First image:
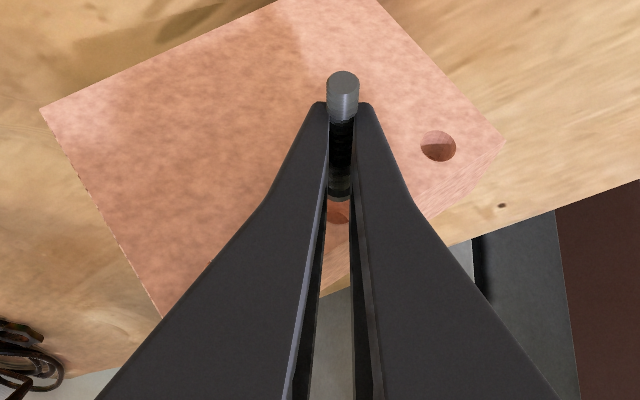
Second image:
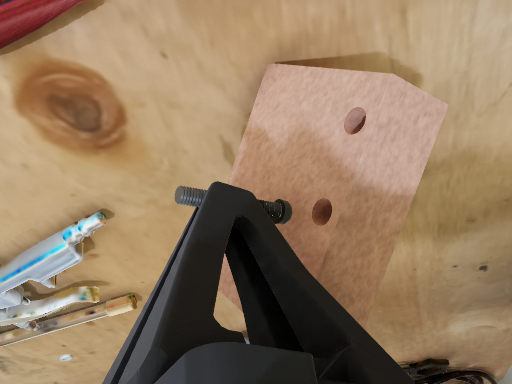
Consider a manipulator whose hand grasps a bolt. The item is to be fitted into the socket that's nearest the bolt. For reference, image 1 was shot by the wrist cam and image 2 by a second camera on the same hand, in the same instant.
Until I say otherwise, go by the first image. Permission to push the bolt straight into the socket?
Not yet. Swing the bolt's rear end 4.8 degrees right, pivoting on its leading end. Shift the bolt 0.1 cm right and 0.4 cm away from the camera. Then guide it straight in.
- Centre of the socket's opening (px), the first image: [338, 206]
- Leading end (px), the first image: [338, 188]
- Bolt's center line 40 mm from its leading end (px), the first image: [343, 85]
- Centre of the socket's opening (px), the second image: [321, 211]
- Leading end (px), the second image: [286, 213]
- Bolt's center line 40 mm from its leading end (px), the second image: [181, 195]
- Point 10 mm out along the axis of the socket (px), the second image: [301, 206]
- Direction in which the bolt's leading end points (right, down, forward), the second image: [0.83, 0.16, 0.53]
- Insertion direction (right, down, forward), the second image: [0.79, 0.22, 0.57]
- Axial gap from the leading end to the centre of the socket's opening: 1.7 cm
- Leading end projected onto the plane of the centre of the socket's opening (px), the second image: [321, 222]
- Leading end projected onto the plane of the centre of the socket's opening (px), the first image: [331, 218]
